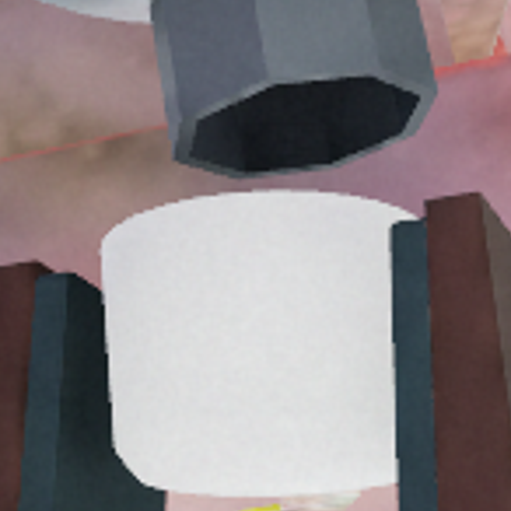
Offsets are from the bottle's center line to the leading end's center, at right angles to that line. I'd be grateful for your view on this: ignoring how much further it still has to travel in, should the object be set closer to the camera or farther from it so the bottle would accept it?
closer
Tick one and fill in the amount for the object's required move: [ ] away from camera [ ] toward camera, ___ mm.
Toward camera, 4.3 mm
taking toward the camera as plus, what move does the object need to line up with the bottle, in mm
+4.3 mm
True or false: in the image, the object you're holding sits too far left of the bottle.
True
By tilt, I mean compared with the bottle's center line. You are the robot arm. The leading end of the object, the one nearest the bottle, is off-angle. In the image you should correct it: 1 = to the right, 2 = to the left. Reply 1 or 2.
2
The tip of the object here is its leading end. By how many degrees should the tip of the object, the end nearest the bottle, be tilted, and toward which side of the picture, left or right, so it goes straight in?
8° to the left
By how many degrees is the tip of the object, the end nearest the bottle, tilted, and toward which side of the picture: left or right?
8° to the right
